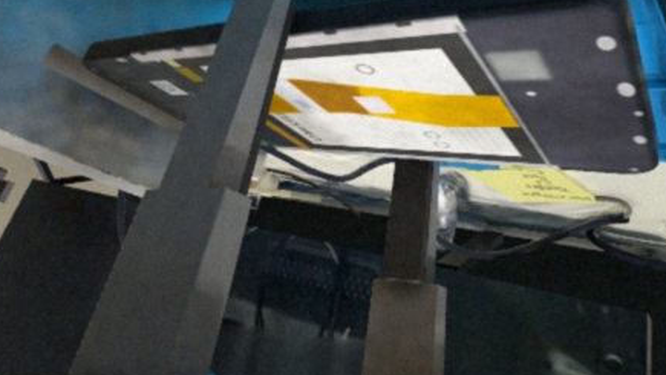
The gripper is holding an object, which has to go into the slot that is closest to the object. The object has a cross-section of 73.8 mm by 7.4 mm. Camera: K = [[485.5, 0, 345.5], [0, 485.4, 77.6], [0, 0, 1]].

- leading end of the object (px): [162, 100]
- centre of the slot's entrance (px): [138, 101]
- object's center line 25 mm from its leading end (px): [202, 100]
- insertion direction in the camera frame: [-0.80, 0.03, 0.59]
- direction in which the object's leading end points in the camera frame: [-0.81, 0.03, 0.59]
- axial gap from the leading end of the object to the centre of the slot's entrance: 9 mm
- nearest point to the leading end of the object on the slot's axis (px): [151, 101]
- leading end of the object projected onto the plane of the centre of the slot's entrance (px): [149, 100]
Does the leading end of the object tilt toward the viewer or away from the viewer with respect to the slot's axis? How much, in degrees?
0.3° toward
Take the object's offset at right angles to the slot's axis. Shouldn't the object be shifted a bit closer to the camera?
Yes
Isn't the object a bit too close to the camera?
No
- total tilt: 0.3°
